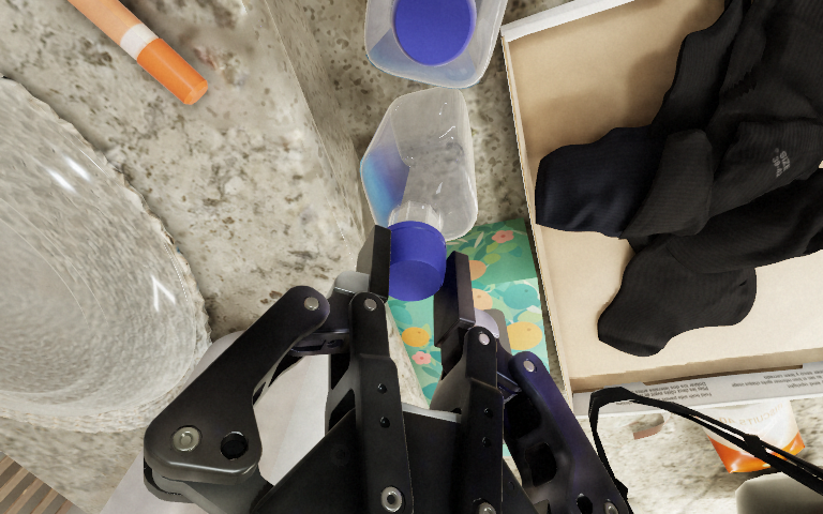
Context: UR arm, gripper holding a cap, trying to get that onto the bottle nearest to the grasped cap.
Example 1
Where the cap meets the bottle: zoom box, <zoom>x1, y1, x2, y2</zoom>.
<zoom>350, 170, 460, 280</zoom>
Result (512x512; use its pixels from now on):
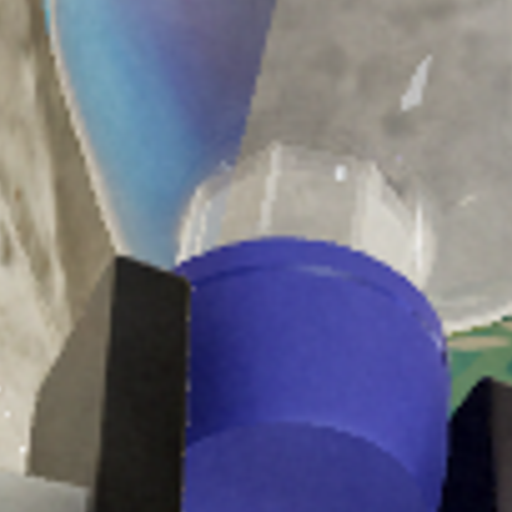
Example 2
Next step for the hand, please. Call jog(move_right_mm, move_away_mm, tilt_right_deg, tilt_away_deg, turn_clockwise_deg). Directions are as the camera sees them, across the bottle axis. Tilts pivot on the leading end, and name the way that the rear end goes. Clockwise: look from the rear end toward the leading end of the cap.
jog(0.1, 2.2, -7, -8, 0)
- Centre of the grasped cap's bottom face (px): [282, 358]
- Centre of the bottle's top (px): [287, 337]
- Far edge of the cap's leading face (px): [260, 473]
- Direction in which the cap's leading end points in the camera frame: [-0.01, -0.69, 0.72]
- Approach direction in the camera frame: [0.09, -0.56, 0.82]
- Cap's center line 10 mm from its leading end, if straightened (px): [272, 418]
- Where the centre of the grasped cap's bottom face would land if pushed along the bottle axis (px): [289, 318]
